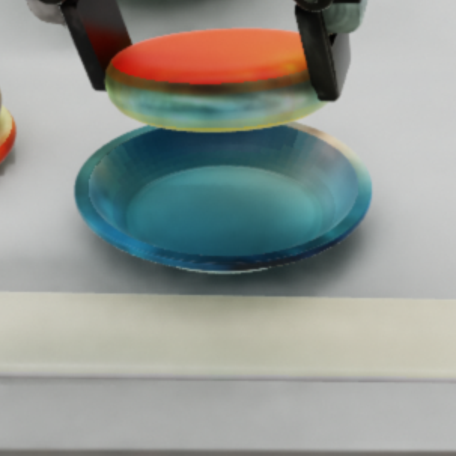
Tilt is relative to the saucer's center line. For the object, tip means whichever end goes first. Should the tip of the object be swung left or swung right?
It should be swung left.
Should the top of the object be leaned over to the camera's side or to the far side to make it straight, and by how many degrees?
To the camera's side, 13 degrees.
